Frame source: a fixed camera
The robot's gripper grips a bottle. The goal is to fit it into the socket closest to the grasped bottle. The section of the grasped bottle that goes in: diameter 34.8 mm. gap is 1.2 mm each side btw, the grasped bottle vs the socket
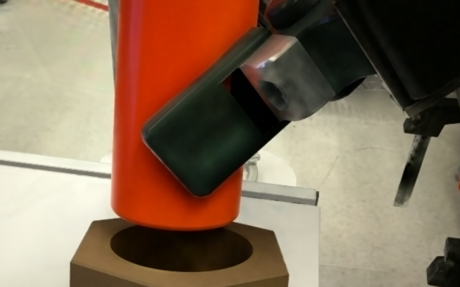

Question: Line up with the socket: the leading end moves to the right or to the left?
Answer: Right
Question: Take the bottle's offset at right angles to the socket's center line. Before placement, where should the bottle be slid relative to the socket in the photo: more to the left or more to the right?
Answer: It should be slid more to the right.
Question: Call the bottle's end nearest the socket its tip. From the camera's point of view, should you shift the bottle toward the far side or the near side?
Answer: The near side
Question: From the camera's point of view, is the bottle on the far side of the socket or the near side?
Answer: The far side
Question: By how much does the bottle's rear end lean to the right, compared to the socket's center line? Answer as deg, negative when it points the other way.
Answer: 1
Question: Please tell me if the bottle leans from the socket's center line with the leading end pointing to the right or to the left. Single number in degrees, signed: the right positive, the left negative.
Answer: -1
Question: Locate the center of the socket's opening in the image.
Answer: (181, 243)
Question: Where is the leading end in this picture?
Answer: (174, 211)
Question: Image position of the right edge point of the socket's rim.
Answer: (252, 247)
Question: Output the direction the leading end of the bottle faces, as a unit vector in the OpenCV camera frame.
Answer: [-0.08, 0.97, 0.24]
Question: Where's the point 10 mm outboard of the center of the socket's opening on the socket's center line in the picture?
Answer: (183, 207)
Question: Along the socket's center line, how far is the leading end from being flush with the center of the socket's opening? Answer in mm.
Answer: 6 mm
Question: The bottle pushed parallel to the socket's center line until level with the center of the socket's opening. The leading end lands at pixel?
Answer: (173, 233)
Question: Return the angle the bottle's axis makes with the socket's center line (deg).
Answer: 1°
